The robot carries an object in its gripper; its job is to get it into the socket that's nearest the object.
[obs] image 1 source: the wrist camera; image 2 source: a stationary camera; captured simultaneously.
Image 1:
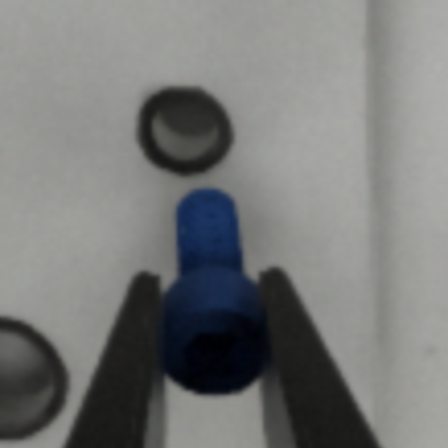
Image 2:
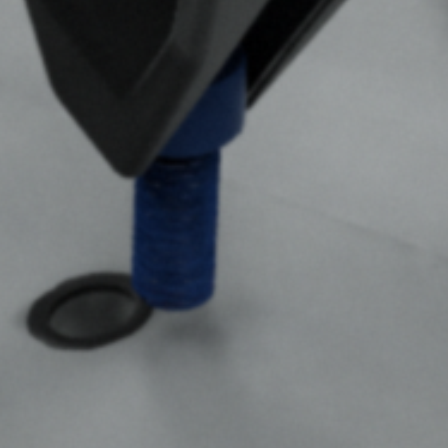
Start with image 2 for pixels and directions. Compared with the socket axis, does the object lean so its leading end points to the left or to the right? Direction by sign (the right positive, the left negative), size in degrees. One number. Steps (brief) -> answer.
Leading end at (173, 286)
10 mm back along its center line: (172, 205)
If it were straight, that would be at (154, 203)
The difference has a component of 16.7 px to the right
At about 10.42 px/mm, that's 16.7 / 10.42 = 1.6 mm
Its rear end leans asin(1.6 / 10) = 9° that way, so its leading end points to the left
=> -9

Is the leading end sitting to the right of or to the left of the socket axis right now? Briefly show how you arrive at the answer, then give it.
Leading end at (173, 286), socket at (91, 310)
Gap along the axis ≈ 4.7 mm
Pushed straight in, it lands at (181, 325)
Its miss has a component of 84.5 px to the right
Scale that way ≈ 10.22 px/mm
Offset = 84.5 / 10.22 = 8.3 mm
=> Right

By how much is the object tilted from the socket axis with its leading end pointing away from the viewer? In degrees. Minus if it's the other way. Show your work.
Leading end at (173, 286)
10 mm back along its center line: (172, 205)
If it were straight, that would be at (154, 203)
The difference has a component of 4.4 px toward the viewer
At about 5.84 px/mm, that's 4.4 / 5.84 = 0.8 mm
Its rear end leans asin(0.8 / 10) = 5° that way, so its leading end points away from the viewer
=> 5

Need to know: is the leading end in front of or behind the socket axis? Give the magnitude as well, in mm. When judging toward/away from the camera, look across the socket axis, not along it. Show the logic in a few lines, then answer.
Image 2: leading end at (173, 286), socket at (91, 310)
Image 1: leading end at (206, 211), socket at (184, 131)
Let g be the gap along the axis, d the offset away from image 2's camera, and s the offset to the right in image 2
s ≈ 8.3 mm
In image 2 it looks 0.5 mm out along the axis: 0.82 g + 0.57 d = 0.5
In image 1 it looks 9.6 mm out along the axis: 0.35 g - 0.87 d + 0.34 s = 9.6
Solving: g = 4.7 mm, d = -5.9 mm
=> 5.9 mm in front

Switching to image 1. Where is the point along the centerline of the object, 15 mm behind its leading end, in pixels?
(208, 279)

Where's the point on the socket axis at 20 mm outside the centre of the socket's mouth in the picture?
(169, 189)

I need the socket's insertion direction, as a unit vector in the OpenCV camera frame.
[0.07, -0.38, 0.92]

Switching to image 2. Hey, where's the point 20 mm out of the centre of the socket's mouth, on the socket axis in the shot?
(53, 145)

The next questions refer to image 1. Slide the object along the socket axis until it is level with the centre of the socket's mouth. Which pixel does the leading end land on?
(208, 197)
